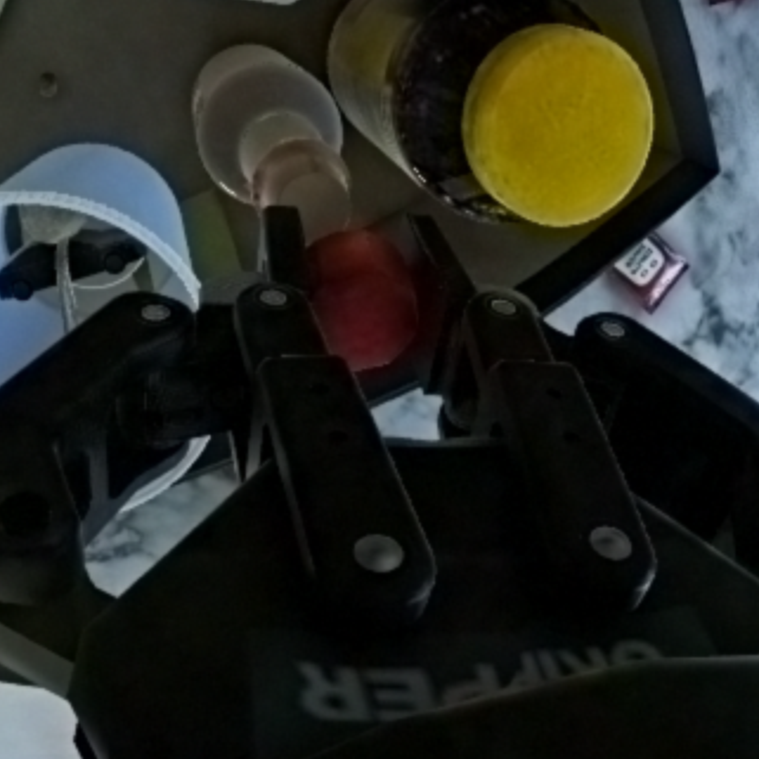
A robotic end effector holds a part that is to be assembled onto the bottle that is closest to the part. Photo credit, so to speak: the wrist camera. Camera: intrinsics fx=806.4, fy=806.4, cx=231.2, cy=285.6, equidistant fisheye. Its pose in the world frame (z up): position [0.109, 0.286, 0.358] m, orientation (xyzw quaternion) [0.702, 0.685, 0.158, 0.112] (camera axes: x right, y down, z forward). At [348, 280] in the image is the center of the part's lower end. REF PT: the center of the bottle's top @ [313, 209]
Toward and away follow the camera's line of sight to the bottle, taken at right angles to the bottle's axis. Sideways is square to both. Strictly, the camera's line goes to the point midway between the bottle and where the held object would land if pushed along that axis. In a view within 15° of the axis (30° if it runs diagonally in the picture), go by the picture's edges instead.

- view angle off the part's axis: 36 degrees
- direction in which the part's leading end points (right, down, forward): [-0.02, -0.58, 0.81]
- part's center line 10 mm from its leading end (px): [355, 310]
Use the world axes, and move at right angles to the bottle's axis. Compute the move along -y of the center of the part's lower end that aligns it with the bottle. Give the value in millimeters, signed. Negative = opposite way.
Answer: 2.5
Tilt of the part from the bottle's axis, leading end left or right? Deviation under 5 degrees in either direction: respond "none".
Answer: right
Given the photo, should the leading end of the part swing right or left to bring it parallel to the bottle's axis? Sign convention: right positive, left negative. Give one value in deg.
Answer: -9
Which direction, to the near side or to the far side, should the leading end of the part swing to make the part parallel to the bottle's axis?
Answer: far side
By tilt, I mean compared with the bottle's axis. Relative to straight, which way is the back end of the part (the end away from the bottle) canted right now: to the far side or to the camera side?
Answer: Far side
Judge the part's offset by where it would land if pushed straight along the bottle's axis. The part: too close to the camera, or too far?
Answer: Too far
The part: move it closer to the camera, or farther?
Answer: Closer
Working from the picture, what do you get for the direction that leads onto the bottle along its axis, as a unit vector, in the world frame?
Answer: [0.00, 0.00, -1.00]
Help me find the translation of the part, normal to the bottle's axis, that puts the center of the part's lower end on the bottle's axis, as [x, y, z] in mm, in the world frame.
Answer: [-6.3, -2.5, 0.0]
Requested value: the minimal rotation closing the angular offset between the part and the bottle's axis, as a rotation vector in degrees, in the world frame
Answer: [-3, -14, 0]
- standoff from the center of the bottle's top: 29.8 mm
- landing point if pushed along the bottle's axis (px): [323, 234]
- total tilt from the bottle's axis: 14 degrees
